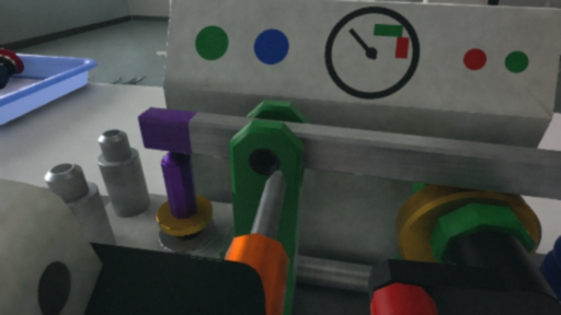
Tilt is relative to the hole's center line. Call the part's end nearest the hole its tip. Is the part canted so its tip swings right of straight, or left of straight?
Left

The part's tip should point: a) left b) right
b

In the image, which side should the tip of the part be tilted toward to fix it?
Right

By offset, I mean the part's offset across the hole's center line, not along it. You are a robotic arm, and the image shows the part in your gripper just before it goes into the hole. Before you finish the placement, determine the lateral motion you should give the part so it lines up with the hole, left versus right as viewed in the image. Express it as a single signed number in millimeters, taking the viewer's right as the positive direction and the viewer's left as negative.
-5.7 mm

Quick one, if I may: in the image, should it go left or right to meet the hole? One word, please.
left

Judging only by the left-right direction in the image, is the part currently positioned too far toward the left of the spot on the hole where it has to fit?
No

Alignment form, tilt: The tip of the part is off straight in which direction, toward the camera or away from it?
The tip is off straight by 2° away from the camera.
